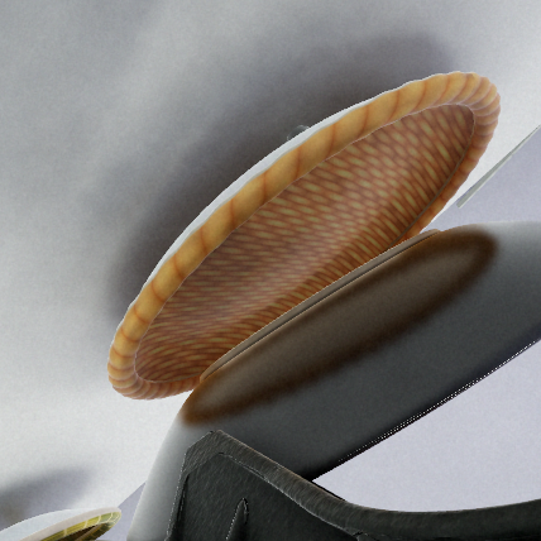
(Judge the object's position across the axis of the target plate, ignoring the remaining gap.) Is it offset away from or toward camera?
Toward

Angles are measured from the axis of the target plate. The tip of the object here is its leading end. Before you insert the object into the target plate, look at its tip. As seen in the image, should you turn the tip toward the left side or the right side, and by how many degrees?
The left side, 5 degrees

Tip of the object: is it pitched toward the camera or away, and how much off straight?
Toward, 8°

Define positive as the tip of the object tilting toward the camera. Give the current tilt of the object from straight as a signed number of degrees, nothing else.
8

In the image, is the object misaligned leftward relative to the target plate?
Yes

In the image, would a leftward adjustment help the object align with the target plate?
No

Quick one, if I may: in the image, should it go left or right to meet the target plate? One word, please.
right
